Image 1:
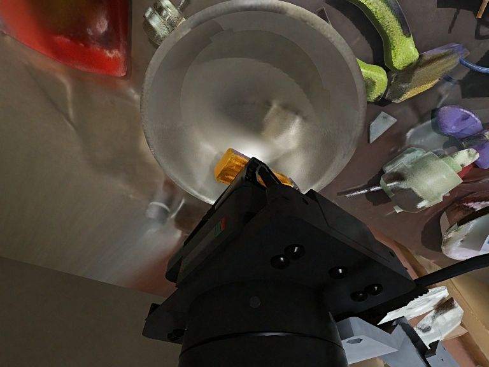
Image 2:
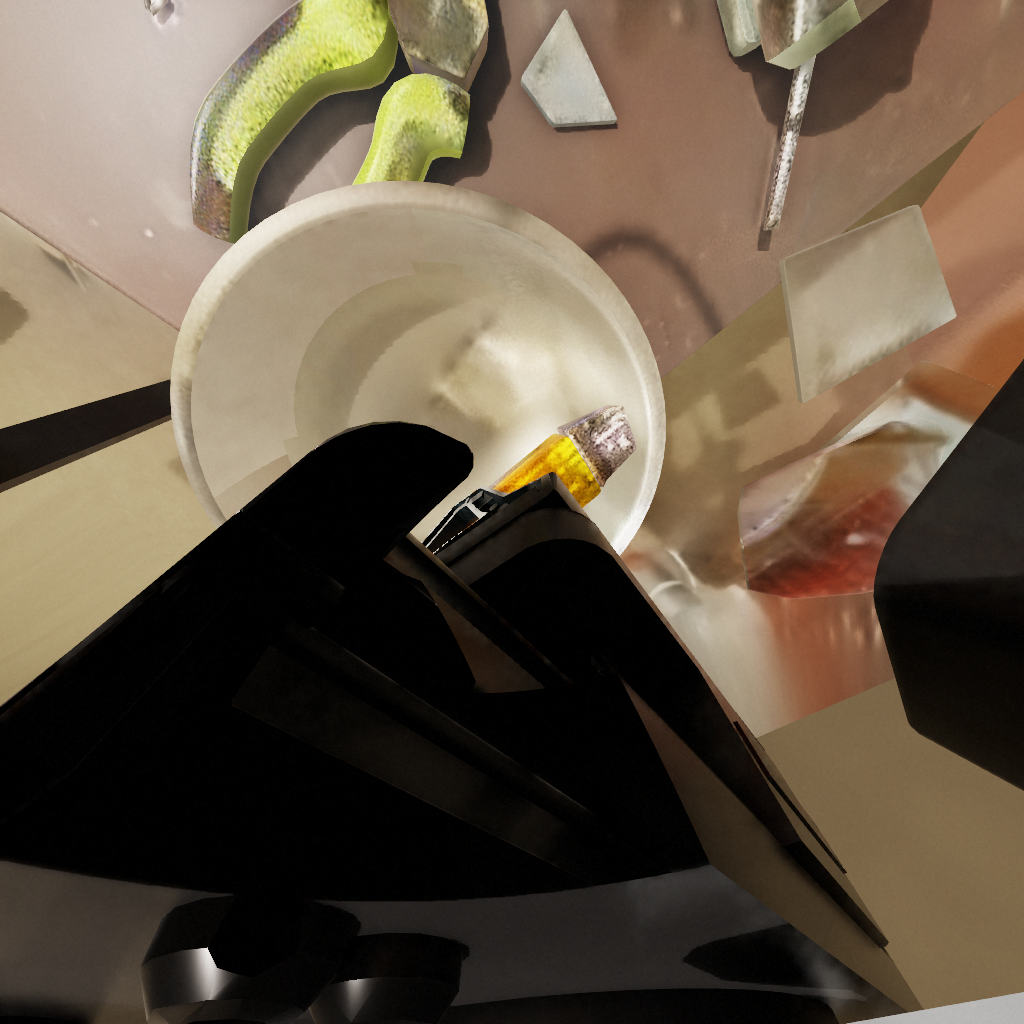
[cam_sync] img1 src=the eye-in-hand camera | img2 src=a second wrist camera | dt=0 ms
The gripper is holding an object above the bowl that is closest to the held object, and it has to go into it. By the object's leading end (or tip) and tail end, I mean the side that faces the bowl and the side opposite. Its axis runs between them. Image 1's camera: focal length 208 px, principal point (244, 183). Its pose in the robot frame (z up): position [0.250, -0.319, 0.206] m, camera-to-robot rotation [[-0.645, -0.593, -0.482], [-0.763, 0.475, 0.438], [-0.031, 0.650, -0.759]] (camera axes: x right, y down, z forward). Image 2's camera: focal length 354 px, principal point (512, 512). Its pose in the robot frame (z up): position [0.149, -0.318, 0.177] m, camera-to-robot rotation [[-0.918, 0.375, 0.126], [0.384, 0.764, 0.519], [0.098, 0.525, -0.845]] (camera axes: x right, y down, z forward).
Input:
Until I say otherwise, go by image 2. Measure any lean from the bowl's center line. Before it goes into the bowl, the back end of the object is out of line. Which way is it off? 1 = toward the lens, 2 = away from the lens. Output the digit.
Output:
1
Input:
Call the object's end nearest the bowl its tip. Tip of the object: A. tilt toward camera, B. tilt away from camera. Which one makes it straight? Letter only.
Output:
A
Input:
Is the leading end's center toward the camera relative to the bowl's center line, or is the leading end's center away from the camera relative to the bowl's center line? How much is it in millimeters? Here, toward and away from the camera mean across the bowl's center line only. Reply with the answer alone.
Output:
toward, 0.1 mm
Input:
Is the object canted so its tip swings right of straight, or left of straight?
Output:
Left
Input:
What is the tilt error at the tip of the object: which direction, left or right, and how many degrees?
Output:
Left, 6.3°
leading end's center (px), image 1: (261, 177)
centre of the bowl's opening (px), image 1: (251, 140)
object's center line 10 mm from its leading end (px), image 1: (265, 185)
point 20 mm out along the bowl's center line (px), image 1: (251, 154)
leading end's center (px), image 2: (526, 496)
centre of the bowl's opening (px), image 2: (443, 485)
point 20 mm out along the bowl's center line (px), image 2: (439, 513)
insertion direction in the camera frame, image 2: [-0.10, -0.53, 0.85]
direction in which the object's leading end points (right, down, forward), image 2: [-0.20, -0.30, 0.93]
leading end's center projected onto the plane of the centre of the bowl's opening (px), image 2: (522, 481)
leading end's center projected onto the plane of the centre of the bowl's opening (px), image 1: (261, 169)
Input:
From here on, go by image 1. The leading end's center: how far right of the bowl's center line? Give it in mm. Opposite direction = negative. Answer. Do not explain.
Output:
7.8
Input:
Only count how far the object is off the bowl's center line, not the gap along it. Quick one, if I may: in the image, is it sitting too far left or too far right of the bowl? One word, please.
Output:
right
